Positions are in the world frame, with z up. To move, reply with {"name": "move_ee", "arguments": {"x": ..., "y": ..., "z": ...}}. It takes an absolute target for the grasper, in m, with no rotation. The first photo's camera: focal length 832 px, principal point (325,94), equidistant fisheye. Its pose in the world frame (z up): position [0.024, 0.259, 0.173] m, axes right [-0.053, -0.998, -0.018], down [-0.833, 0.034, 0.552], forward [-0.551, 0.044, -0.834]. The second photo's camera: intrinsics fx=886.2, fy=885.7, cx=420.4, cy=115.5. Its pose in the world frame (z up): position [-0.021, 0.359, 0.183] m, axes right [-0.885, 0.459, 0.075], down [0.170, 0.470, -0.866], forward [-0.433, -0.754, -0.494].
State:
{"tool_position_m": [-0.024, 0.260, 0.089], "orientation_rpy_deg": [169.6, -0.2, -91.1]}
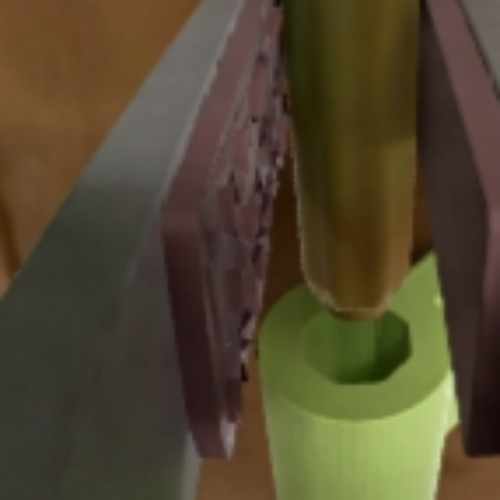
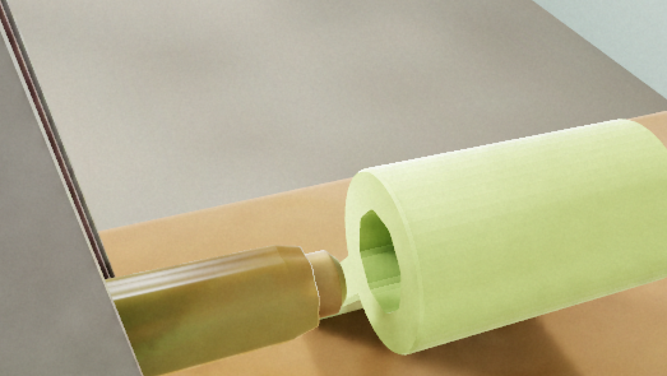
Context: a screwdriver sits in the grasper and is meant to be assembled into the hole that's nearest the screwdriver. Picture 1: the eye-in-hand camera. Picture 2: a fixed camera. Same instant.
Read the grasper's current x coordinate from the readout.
-0.024 m

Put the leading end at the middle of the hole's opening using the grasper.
{"name": "move_ee", "arguments": {"x": -0.031, "y": 0.260, "z": 0.091}}

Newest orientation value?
[169.6, -0.2, -91.1]
